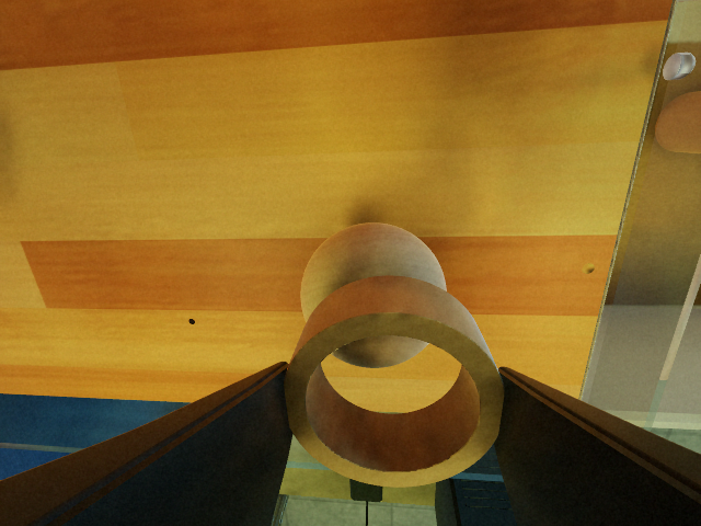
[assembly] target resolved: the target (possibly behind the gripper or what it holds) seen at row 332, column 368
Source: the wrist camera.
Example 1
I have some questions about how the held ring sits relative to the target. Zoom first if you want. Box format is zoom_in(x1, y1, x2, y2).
zoom_in(250, 210, 520, 480)
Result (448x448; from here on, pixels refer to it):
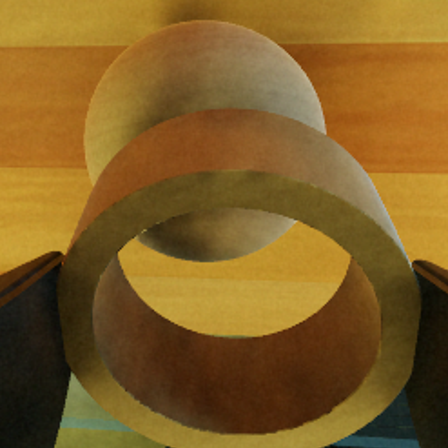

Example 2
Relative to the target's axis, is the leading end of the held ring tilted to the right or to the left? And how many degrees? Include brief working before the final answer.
Leading end at [231, 246]
10 mm back along its center line: [232, 297]
If it were straight, that would be at [231, 297]
The difference has a component of 1.2 px to the right
At about 8.37 px/mm, that's 1.2 / 8.37 = 0.1 mm
Its tail end leans asin(0.1 / 10) = 1° that way, so its leading end points to the left
So: left, 1°

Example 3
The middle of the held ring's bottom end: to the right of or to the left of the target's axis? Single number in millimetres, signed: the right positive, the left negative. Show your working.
Leading end at [231, 246], target at [196, 202]
Gap along the axis ≈ 3.5 mm
Pushed straight on, it lands at [231, 231]
Its miss has a component of 36.9 px to the right
Scale that way ≈ 7.11 px/mm
Offset = 36.9 / 7.11 = 5.2 mm
So: 5.2

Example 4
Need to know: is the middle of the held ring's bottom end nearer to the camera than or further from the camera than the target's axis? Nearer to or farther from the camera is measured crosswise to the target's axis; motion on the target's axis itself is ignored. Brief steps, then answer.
Leading end at [231, 246], target at [196, 202]
Gap along the axis ≈ 3.5 mm
Pushed straight on, it lands at [231, 231]
Its miss has a component of 26.2 px further from the camera
Scale that way ≈ 6.06 px/mm
Offset = 26.2 / 6.06 = 4.3 mm
So: further

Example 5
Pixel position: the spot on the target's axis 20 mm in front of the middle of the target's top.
[185, 302]

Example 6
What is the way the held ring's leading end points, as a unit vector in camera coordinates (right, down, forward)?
[0.09, -0.36, 0.93]
